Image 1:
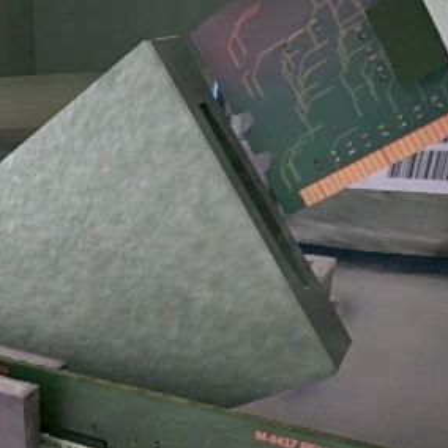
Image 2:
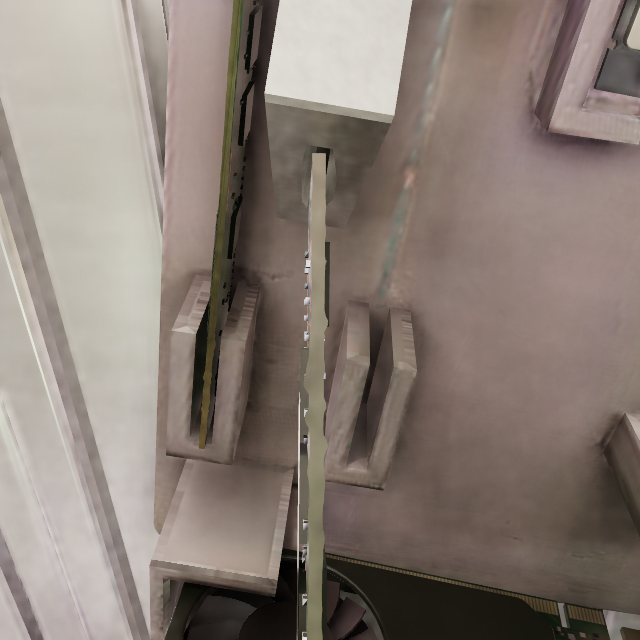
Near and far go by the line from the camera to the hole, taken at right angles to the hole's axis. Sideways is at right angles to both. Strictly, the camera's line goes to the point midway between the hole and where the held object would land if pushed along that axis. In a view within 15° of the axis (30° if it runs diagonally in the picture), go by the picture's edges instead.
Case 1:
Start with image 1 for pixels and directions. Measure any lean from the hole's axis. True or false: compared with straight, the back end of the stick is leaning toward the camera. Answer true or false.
false

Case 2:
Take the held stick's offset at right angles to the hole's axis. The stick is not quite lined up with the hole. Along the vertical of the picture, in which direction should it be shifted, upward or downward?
Downward
